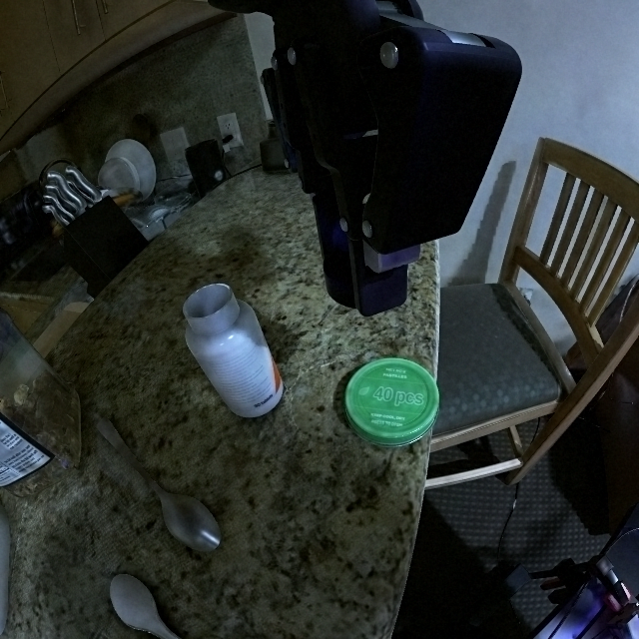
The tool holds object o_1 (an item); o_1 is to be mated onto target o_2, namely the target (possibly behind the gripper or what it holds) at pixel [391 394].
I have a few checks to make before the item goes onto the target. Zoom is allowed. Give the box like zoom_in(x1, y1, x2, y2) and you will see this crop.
zoom_in(150, 240, 490, 580)
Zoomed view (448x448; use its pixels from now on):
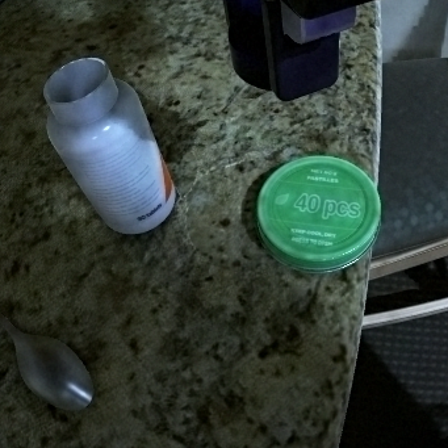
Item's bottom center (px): (285, 56)
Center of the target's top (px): (318, 204)
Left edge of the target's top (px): (255, 204)
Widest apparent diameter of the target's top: 125 px
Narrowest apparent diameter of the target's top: 105 px
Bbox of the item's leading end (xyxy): [232, 26, 339, 92]
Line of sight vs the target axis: 32°
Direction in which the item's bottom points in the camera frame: [0.15, 0.72, 0.68]
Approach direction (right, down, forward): [0.15, 0.72, 0.68]
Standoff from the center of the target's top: 102.9 mm
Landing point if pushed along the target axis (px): (294, 206)
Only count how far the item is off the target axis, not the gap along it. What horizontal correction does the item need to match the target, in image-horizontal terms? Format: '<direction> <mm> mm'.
right 13.4 mm
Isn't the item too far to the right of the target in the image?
No
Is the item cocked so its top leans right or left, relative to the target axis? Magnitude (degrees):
0°
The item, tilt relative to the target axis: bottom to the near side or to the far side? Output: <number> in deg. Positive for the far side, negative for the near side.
0
